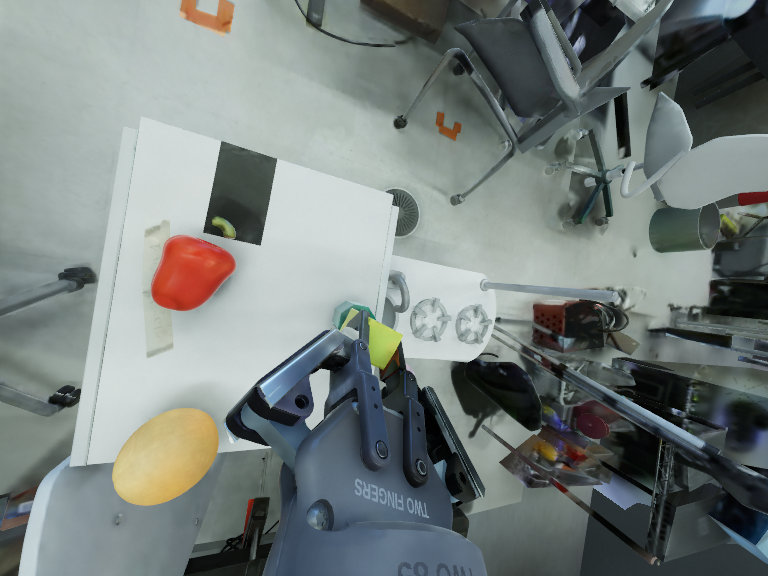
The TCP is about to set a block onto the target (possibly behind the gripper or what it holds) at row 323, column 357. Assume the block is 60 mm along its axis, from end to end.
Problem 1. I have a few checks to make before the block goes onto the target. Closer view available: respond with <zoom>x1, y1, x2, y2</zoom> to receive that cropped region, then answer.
<zoom>320, 290, 420, 390</zoom>
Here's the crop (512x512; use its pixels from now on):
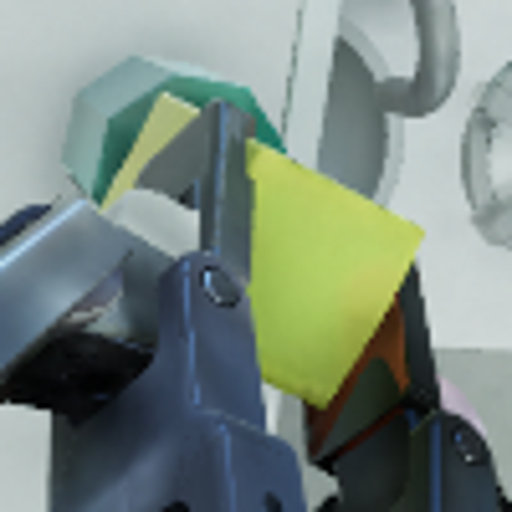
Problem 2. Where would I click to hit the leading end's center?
[191, 197]
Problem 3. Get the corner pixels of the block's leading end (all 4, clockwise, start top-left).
[161, 91], [293, 159], [221, 300], [83, 237]
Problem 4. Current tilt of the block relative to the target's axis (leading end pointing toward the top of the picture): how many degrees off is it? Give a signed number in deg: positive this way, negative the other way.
0
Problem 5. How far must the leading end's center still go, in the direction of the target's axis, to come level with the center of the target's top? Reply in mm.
Unclear from this far: roughly 0 to 24 mm. A closer look would help.
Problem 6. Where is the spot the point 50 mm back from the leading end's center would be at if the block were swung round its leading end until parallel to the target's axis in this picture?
[277, 266]
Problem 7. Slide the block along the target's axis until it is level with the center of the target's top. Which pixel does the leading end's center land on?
[179, 187]
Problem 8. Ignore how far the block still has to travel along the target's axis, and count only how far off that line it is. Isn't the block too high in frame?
No
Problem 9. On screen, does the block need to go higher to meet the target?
Yes
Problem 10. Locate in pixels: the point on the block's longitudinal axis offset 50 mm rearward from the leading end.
[278, 265]
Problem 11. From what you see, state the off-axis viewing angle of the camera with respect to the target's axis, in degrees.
19 degrees
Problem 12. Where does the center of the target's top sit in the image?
[193, 172]
